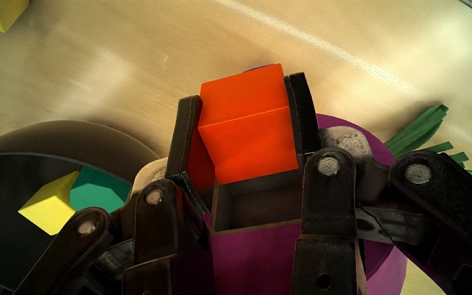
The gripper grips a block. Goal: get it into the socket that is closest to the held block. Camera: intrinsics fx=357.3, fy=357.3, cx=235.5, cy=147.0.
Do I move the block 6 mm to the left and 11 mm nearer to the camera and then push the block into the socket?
Not yet. Twist the block 3 degrees clockwise, as seen from its rear end. Then make that move, and push it straight in.
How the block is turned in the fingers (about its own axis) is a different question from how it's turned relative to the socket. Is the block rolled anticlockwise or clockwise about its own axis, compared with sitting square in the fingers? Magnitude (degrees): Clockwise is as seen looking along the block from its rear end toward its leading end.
3 degrees anticlockwise
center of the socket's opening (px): [258, 191]
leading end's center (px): [258, 150]
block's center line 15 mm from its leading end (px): [249, 120]
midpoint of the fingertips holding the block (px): [246, 105]
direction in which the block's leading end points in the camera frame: [0.28, 0.75, 0.60]
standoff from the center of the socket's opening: 11 mm
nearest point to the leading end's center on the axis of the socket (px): [251, 171]
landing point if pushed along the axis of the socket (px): [265, 169]
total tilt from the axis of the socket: 1 degree
